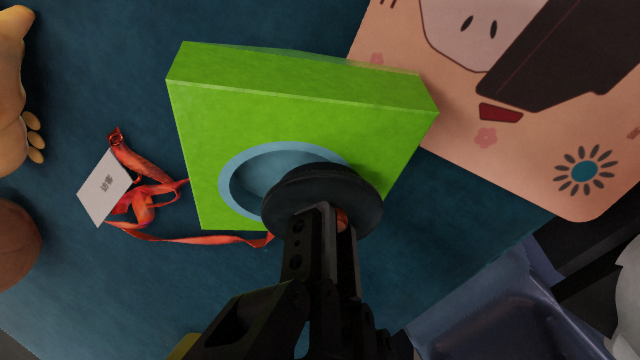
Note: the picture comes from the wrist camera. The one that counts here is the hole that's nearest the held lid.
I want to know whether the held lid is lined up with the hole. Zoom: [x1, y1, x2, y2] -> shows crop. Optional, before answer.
[140, 40, 440, 340]
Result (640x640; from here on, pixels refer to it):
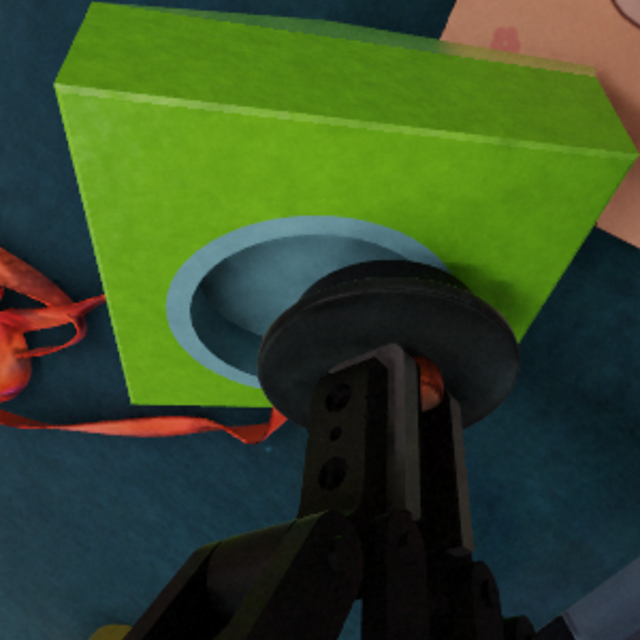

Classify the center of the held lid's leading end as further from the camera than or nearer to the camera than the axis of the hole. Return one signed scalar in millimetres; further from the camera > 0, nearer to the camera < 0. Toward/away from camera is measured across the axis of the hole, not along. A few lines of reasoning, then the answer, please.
Leading end at x=387, y=329, hole at x=316, y=321
Gap along the axis ≈ 4.4 mm
Pushed straight in, it lands at x=385, y=315
Its miss has a component of 1.1 px nearer to the camera
Scale that way ≈ 2.32 px/mm
Offset = 1.1 / 2.32 = 0.5 mm
So: -0.5

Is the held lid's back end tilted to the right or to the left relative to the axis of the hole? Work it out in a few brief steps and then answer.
Leading end at x=387, y=329
10 mm back along its center line: x=388, y=360
If it were straight, that would be at x=390, y=362
The difference has a component of 2.4 px to the left
At about 4.08 px/mm, that's 2.4 / 4.08 = 0.6 mm
Its back end leans asin(0.6 / 10) = 3° that way, so its leading end points to the right
So: left

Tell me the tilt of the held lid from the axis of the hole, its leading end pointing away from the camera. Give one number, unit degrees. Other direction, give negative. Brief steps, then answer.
If it were straight, the held lid would be seen about 54° from end-on
It's seen about 49° from end-on
Its back end leans 54 - 49 = 5° nearer to the camera, so its leading end points further from the camera
So: 5

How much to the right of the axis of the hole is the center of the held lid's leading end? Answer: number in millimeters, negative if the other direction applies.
17.9

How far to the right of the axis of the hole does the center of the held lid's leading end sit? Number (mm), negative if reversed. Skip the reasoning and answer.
17.9

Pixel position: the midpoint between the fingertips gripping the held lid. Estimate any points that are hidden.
x=392, y=410

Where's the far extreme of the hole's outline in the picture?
x=325, y=383

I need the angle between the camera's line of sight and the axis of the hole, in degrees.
53

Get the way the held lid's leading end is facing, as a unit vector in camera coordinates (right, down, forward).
[-0.03, -0.72, 0.69]
